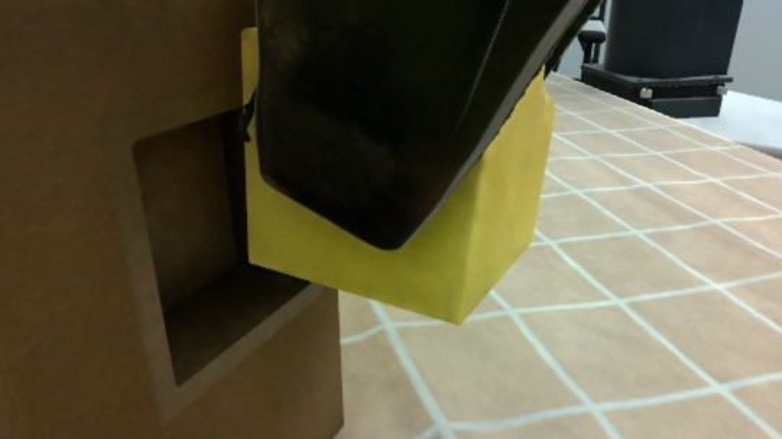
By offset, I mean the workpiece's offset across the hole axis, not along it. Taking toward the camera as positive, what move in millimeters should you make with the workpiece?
8 mm
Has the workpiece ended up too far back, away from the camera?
Yes
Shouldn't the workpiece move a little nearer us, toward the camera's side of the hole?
Yes
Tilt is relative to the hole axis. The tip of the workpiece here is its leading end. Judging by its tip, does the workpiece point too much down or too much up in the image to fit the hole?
up
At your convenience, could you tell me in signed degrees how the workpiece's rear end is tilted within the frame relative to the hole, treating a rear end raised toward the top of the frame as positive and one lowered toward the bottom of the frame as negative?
-4°
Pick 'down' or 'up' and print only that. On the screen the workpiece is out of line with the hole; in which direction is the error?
up
